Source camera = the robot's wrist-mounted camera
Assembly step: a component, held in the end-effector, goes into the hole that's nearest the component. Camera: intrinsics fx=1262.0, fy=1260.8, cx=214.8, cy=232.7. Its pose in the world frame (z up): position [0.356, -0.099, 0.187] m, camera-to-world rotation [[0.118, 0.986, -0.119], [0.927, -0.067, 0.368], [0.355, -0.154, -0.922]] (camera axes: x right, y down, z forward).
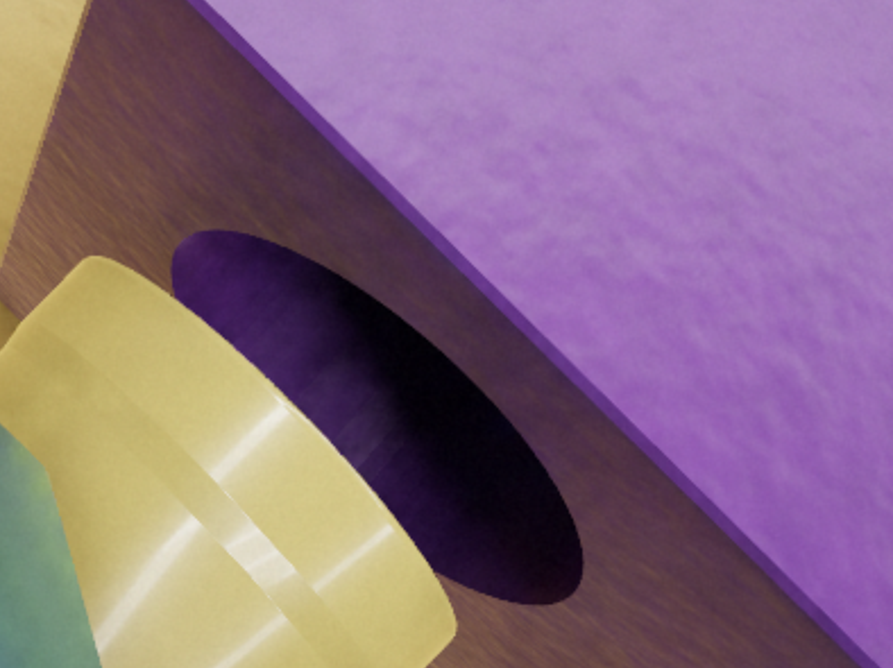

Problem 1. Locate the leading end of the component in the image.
(260, 446)

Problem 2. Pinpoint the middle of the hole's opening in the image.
(358, 424)

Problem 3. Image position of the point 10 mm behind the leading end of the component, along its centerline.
(178, 528)

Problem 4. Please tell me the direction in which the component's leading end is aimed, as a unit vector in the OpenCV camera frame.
[0.71, -0.66, 0.25]

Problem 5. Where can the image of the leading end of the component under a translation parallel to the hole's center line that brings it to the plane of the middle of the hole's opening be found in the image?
(330, 368)

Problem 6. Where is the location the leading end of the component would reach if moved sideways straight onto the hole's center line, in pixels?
(291, 500)

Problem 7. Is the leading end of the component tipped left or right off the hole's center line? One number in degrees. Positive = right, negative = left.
3

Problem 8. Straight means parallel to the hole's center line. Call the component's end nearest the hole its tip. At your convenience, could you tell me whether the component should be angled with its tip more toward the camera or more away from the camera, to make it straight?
Away

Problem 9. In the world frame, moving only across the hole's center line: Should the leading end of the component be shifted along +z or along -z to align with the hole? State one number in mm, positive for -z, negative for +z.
4.3

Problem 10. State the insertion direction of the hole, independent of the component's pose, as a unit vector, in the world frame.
[-0.61, 0.79, 0.00]

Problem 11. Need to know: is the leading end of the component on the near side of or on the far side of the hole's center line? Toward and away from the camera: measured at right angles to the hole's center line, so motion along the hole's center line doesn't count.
Near side

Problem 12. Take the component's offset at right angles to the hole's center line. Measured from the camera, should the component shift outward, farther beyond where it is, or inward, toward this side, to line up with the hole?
Outward

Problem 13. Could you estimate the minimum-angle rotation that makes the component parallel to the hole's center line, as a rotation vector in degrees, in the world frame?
[-5, -4, 1]

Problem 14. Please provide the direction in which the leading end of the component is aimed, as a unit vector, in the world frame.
[-0.60, 0.79, 0.12]
